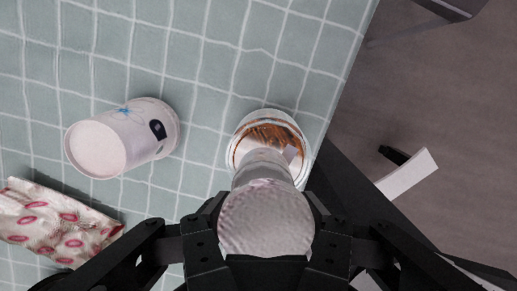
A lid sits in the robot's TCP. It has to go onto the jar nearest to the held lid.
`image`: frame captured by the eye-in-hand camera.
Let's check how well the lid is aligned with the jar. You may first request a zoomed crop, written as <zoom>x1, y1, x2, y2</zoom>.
<zoom>190, 140, 340, 290</zoom>
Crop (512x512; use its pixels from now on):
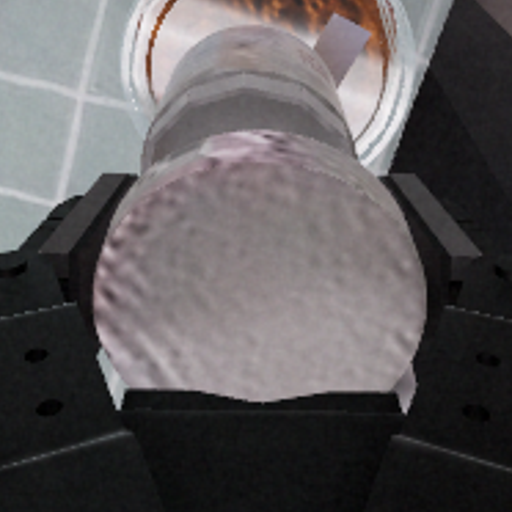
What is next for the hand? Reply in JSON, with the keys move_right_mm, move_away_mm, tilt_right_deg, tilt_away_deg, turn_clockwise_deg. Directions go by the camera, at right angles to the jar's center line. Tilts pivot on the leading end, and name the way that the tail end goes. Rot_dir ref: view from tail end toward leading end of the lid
{"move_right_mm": -2.2, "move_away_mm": 2.9, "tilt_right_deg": -1, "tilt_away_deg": 1, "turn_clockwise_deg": 0}
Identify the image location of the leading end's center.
(258, 271)
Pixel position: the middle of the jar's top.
(248, 190)
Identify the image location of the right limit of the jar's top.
(360, 193)
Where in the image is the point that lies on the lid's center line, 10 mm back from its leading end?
(258, 308)
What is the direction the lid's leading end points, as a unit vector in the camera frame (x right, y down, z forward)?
[0.03, -0.29, 0.96]
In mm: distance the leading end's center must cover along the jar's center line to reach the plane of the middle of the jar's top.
32.0 mm
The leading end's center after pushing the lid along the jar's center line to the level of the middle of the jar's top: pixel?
(258, 179)
